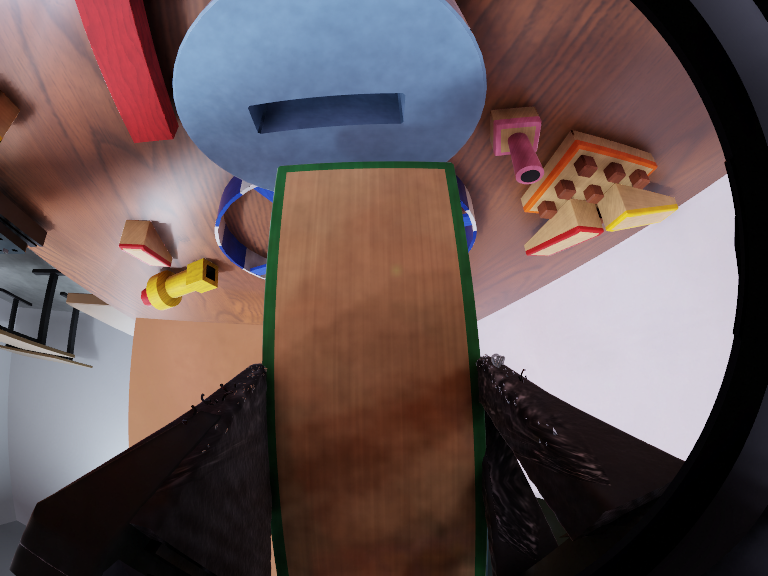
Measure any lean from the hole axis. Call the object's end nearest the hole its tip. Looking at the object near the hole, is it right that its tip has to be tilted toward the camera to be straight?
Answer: No
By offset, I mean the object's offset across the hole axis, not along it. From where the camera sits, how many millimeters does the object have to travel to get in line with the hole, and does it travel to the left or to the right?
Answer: 16.3 mm, to the left
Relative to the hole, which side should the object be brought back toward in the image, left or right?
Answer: Left
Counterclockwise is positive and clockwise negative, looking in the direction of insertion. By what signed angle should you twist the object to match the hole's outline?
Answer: +2°
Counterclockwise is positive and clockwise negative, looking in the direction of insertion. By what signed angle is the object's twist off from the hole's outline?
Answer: -2°
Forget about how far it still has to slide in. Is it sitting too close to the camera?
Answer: No
